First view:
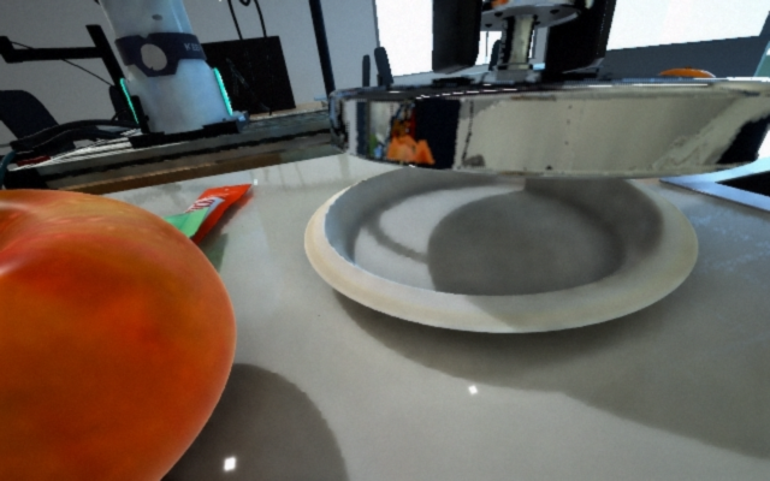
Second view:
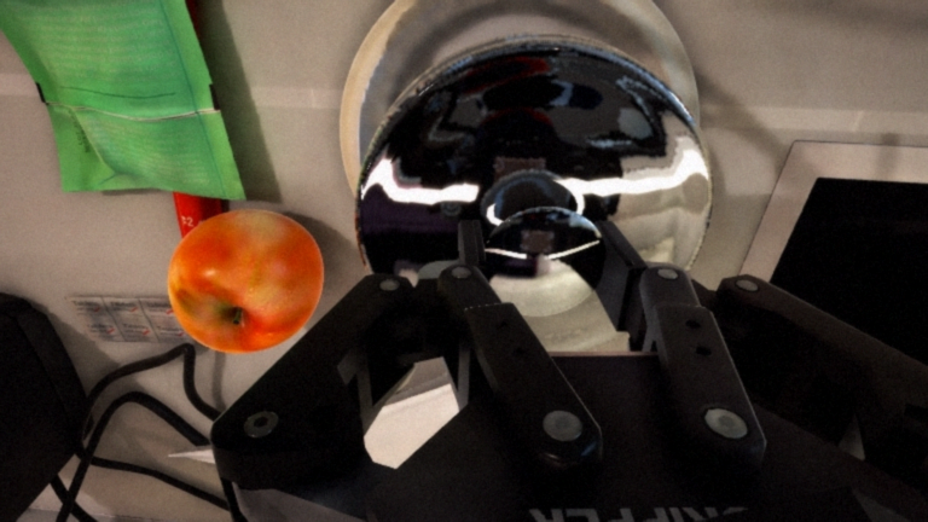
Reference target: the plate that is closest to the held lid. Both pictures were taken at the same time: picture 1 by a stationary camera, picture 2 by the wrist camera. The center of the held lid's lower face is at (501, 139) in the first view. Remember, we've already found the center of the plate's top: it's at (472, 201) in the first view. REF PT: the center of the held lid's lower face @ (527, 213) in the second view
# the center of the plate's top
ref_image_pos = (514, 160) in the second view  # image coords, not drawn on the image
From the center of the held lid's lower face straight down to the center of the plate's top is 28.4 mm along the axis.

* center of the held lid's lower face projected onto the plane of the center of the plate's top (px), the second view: (525, 183)
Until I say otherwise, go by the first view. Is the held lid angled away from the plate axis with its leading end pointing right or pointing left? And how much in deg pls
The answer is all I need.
left, 4°
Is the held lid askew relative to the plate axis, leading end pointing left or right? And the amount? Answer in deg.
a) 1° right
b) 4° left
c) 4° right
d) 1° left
b
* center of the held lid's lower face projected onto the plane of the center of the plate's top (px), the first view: (496, 207)
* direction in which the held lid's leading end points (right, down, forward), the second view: [-0.01, -0.51, 0.86]
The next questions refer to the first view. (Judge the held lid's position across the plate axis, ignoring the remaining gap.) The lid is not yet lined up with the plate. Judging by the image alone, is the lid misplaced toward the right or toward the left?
Toward the right
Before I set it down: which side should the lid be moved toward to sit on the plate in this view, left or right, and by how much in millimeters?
Left, 10 millimeters
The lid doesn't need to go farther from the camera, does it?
Yes, it does.
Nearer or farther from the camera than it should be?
nearer
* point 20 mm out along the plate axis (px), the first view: (474, 157)
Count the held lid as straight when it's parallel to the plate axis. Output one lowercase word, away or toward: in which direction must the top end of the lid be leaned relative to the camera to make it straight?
toward
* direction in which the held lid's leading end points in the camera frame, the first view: [0.02, 0.90, 0.44]
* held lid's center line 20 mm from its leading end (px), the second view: (534, 237)
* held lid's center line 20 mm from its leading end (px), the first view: (510, 80)
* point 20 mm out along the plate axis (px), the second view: (514, 179)
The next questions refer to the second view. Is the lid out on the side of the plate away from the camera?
Yes
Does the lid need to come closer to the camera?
Yes.
